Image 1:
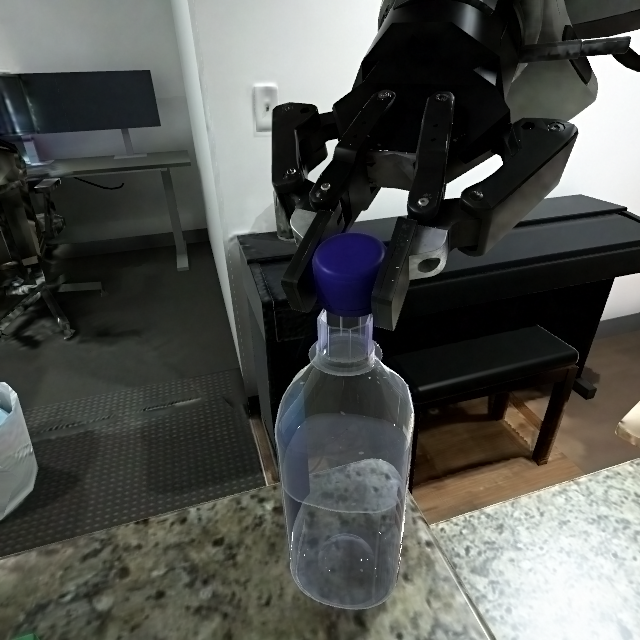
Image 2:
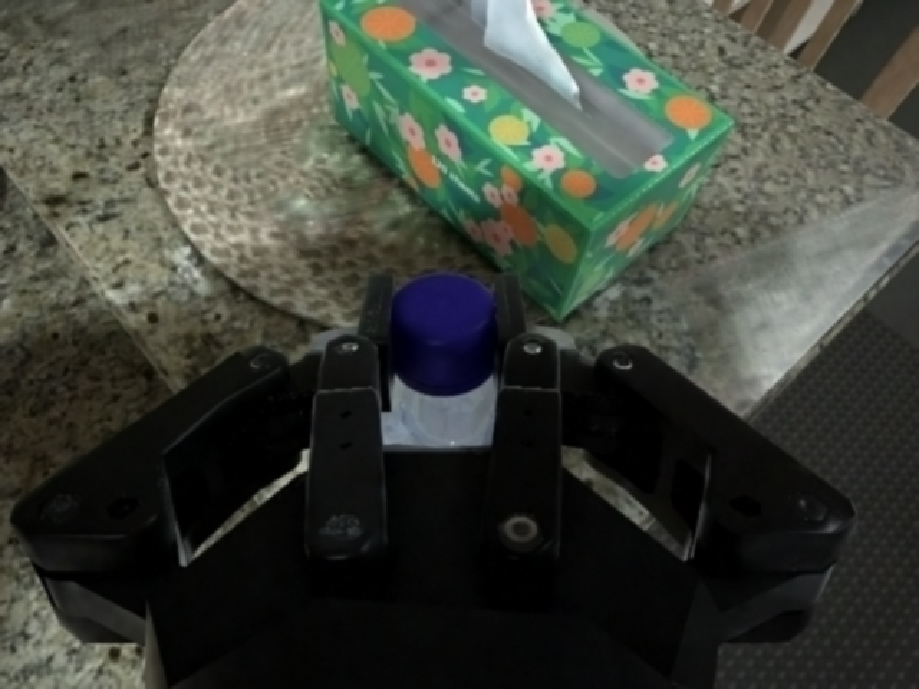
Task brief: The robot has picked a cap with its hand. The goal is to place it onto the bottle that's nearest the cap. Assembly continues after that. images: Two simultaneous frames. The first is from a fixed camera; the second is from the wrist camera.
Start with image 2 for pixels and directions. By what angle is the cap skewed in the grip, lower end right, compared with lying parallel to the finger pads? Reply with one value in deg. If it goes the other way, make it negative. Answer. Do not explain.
1
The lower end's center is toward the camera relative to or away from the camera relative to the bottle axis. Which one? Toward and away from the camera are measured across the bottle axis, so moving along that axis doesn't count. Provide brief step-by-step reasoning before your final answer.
Image 2: lower end at (444, 357), bottle at (455, 382)
Image 1: lower end at (352, 292), bottle at (345, 316)
Let g be the gap along the axis, d the offset away from image 2's camera, and s the offset to the right in image 2
s ≈ -3.8 mm
In image 2 it looks 6.3 mm out along the axis: 0.43 g + 0.9 d + 0.02 s = 6.3
In image 1 it looks 9.7 mm out along the axis: 0.87 g - 0.44 d + 0.22 s = 9.7
Solving: g = 12.6 mm, d = 1.0 mm
So: Away
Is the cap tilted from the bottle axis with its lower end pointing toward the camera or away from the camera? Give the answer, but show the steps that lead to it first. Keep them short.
Lower end at (444, 357)
20 mm back along its center line: (442, 304)
If it were straight, that would be at (447, 321)
The difference has a component of 19.2 px away from the camera
At about 3.36 px/mm, that's 19.2 / 3.36 = 5.7 mm
Its upper end leans asin(5.7 / 20) = 17° that way, so its lower end points toward the camera
So: Toward
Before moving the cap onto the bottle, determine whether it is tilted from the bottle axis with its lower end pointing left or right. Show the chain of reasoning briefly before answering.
Lower end at (444, 357)
20 mm back along its center line: (442, 304)
If it were straight, that would be at (447, 321)
The difference has a component of 6.4 px left
At about 3.92 px/mm, that's 6.4 / 3.92 = 1.6 mm
Its upper end leans asin(1.6 / 20) = 5° that way, so its lower end points right
So: Right
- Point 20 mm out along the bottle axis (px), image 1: (345, 272)
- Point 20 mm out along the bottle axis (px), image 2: (459, 350)
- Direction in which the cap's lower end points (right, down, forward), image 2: [0.01, 0.71, 0.70]
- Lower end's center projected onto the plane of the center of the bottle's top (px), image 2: (442, 377)
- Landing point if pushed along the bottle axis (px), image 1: (352, 319)
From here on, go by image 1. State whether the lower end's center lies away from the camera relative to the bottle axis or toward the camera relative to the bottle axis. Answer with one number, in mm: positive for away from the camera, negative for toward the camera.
-2.7
